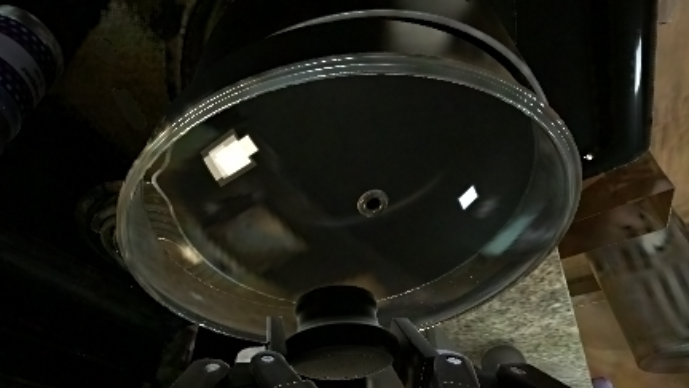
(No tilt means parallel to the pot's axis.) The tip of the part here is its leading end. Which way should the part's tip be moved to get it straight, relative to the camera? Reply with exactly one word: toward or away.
away

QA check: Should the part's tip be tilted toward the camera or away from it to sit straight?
The tip should be tilted 2° away from the camera.

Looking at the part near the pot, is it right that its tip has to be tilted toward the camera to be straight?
No

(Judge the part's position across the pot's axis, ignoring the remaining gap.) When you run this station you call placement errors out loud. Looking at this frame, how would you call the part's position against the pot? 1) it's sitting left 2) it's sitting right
1

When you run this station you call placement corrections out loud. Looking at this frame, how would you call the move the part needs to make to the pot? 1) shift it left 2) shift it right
2

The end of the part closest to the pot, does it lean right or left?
It leans left.

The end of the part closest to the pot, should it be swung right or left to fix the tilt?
It should be swung right.

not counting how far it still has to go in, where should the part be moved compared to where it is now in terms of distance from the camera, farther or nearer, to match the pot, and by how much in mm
farther, 7.8 mm
